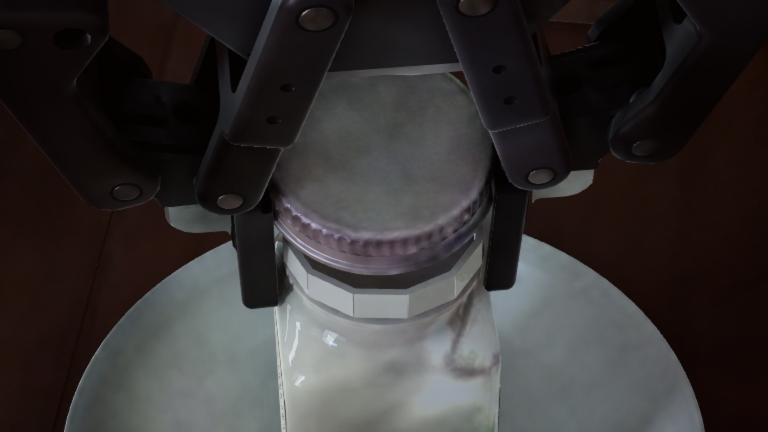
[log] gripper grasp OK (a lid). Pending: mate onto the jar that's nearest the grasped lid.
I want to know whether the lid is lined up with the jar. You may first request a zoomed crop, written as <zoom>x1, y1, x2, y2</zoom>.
<zoom>190, 0, 590, 400</zoom>
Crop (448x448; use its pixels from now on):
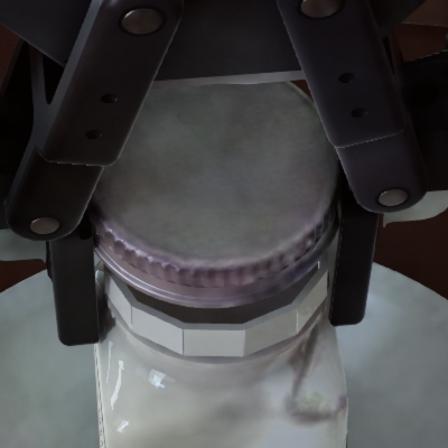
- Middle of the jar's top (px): [216, 246]
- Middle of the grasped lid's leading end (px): [210, 195]
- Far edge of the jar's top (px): [215, 165]
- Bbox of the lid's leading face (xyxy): [76, 87, 343, 310]
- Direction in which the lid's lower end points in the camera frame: [0.00, 0.54, 0.84]
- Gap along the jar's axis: 10 mm
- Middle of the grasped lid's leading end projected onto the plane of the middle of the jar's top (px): [210, 237]
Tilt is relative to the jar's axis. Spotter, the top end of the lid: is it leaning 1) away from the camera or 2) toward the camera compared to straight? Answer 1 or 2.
2
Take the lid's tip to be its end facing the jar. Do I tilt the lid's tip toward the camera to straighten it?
Yes.
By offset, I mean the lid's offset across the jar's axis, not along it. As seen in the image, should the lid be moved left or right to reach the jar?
Right
